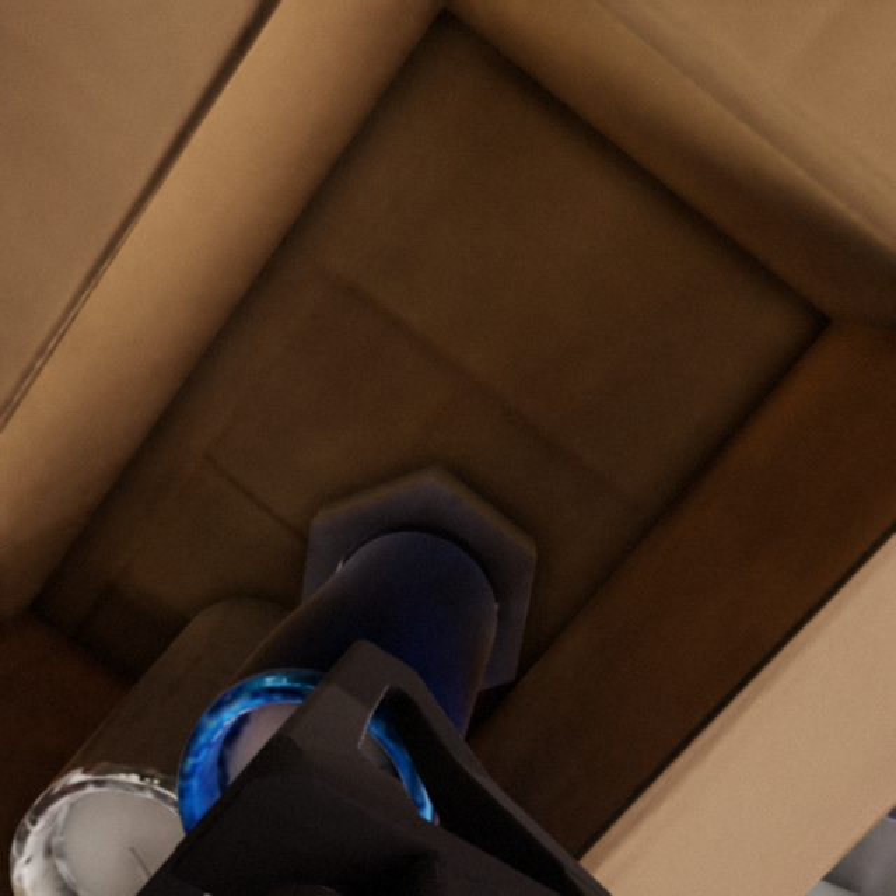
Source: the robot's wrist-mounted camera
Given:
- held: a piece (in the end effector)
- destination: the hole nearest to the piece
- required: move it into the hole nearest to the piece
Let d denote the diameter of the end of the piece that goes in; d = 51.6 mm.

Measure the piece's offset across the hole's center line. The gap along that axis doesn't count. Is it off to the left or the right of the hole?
right

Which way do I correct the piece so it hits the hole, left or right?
left

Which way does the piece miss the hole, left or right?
right

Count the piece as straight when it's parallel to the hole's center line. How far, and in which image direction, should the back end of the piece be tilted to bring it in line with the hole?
6° to the right
